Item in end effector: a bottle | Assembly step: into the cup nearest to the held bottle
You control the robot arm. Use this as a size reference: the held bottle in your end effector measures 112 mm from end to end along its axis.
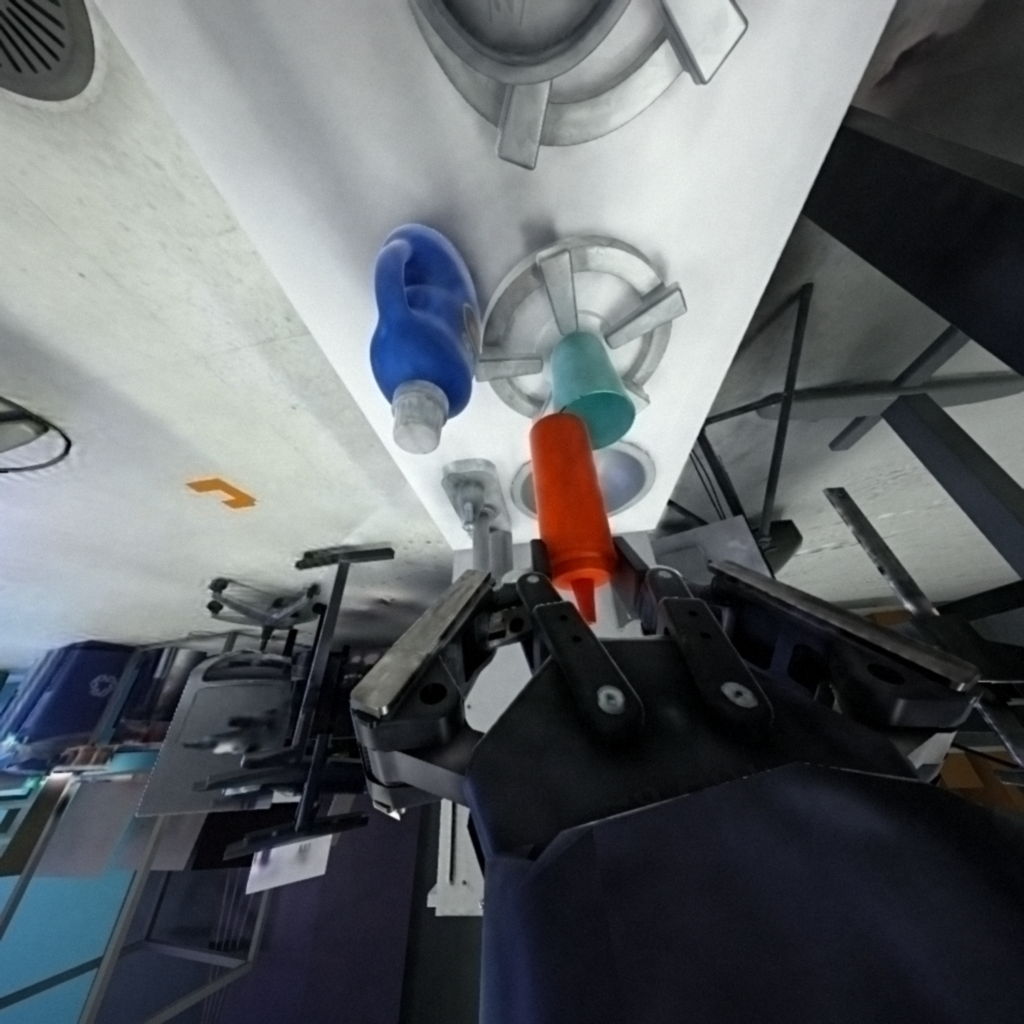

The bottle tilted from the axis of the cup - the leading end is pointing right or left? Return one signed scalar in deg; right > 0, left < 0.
0
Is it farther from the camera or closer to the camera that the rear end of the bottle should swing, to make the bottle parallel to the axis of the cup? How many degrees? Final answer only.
Farther, 1 degree
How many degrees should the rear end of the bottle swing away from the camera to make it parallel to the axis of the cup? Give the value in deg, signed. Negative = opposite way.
1
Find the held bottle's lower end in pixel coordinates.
(557, 434)
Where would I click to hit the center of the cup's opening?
(593, 424)
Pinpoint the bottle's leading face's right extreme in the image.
(587, 427)
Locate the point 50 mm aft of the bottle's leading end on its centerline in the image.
(569, 503)
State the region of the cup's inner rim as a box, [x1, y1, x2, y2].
[555, 392, 633, 449]
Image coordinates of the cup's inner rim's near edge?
(589, 394)
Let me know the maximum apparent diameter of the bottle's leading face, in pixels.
59 px
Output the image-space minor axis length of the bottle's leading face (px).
42 px
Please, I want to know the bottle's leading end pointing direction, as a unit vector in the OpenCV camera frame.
[-0.05, -0.84, 0.54]
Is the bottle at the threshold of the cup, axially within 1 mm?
No
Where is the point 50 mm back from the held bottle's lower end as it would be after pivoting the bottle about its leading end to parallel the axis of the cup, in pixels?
(569, 504)
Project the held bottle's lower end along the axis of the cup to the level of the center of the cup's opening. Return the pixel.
(556, 428)
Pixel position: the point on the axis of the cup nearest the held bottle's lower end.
(595, 429)
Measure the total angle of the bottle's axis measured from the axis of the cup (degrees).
1 degree
